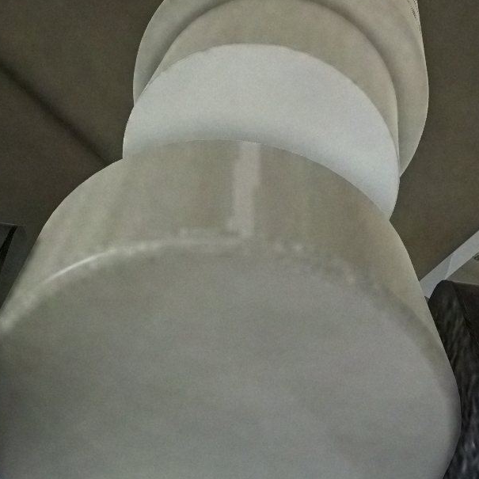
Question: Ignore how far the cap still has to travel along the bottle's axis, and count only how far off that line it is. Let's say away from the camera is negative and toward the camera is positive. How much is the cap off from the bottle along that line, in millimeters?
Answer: -2.6 mm
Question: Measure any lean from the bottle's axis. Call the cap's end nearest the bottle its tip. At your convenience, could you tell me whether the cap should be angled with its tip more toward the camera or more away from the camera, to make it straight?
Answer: Toward
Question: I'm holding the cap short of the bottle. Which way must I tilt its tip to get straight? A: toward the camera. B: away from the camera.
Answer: A
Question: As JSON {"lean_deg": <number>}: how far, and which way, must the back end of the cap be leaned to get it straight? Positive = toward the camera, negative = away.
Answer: {"lean_deg": -8.5}
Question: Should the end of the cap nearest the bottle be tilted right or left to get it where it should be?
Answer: right
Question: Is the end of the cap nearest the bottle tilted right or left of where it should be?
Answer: left
